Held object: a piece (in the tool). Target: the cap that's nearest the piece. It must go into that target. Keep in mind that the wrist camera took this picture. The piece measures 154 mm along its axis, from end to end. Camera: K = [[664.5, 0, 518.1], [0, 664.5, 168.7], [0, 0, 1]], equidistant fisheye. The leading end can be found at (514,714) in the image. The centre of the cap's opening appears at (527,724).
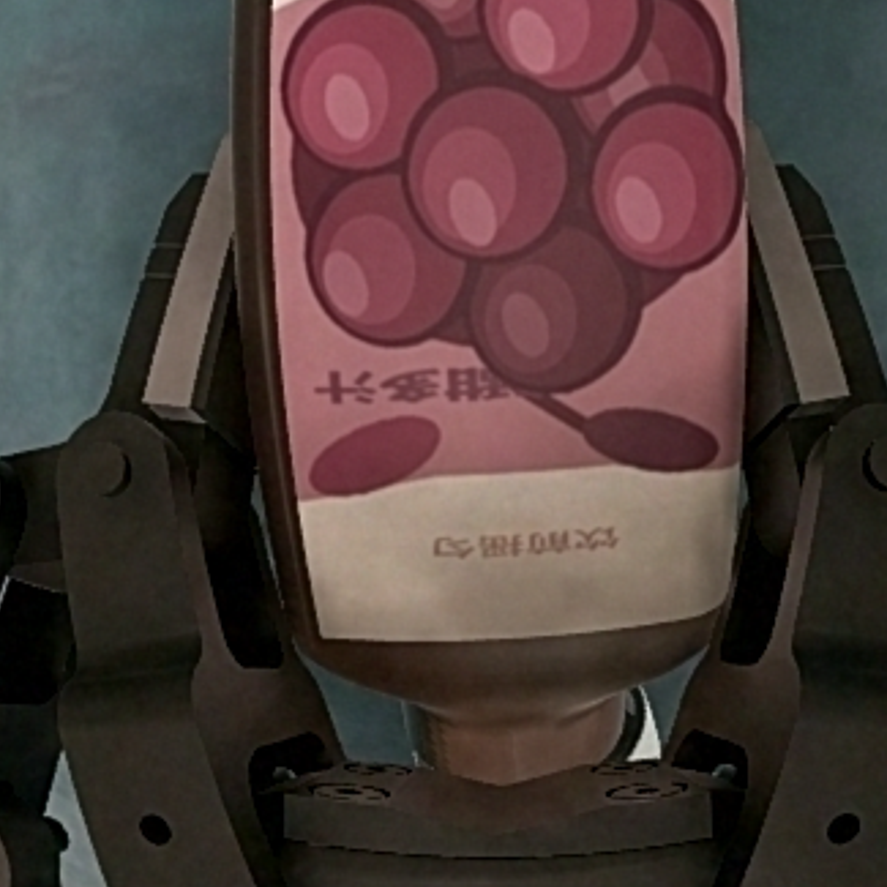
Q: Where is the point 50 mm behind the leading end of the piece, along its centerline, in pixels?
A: (500,448)

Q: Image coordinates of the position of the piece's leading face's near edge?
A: (548,788)

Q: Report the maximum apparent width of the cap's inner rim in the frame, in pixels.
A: 214 px

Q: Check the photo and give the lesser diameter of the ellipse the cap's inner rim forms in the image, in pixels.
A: 142 px

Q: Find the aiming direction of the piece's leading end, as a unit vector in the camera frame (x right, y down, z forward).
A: [0.03, 1.00, -0.01]

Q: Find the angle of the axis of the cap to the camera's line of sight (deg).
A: 43.3 deg

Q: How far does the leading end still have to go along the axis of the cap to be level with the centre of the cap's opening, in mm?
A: 7 mm

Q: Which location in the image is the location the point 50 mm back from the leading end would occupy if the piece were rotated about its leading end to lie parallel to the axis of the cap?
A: (409,463)

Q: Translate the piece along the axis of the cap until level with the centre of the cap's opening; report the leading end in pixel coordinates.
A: (525,737)

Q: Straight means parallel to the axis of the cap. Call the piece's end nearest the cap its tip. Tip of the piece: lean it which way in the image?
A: Right

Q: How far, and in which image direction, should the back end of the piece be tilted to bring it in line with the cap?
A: 13.6° to the left

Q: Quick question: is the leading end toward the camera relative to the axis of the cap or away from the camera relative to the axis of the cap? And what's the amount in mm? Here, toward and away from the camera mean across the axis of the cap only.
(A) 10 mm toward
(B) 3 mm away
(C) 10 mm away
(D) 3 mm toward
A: D

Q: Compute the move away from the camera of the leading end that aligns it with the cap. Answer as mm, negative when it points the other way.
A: 3
